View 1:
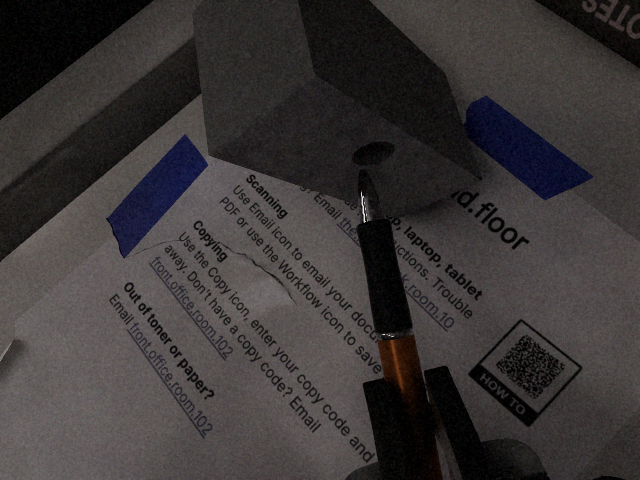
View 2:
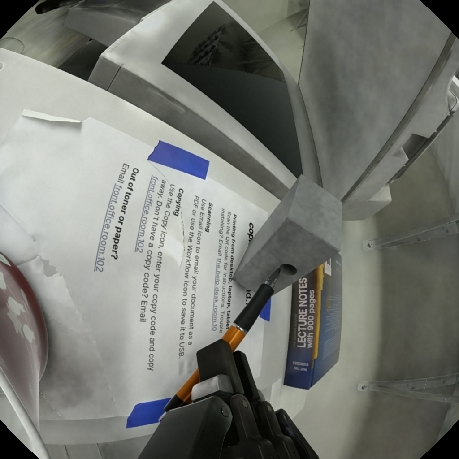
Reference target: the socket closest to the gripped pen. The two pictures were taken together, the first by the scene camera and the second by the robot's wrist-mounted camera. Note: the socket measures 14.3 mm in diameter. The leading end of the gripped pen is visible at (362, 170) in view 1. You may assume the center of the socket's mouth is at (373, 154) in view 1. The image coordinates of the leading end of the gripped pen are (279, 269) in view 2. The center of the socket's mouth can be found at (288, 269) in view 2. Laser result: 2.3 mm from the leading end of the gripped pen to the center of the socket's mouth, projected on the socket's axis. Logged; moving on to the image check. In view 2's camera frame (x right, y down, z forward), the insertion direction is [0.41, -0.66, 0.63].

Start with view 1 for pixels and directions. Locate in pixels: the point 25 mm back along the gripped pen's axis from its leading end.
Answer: (377, 243)

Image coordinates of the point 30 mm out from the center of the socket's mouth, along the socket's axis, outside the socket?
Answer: (395, 239)

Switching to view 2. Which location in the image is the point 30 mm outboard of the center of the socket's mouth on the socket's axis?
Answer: (277, 303)

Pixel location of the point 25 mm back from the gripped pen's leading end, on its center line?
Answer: (262, 295)

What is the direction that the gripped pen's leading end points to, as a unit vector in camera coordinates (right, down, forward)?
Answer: [0.58, -0.66, 0.48]

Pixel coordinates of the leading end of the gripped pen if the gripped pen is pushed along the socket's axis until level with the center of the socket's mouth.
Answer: (280, 266)

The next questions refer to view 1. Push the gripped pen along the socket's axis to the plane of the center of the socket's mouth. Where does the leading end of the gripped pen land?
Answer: (361, 164)

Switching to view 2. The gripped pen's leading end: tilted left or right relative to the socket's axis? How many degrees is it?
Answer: 12° right

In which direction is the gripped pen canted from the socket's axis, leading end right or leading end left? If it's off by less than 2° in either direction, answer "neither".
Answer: right

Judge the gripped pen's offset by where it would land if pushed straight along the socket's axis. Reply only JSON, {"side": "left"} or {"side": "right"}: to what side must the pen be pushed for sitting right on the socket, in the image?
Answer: {"side": "right"}

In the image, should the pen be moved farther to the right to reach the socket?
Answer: Yes

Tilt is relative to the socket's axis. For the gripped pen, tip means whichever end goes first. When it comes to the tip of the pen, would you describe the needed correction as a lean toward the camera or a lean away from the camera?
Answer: Away

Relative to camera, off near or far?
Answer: Near

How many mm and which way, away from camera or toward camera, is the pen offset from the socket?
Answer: 0.7 mm toward the camera.
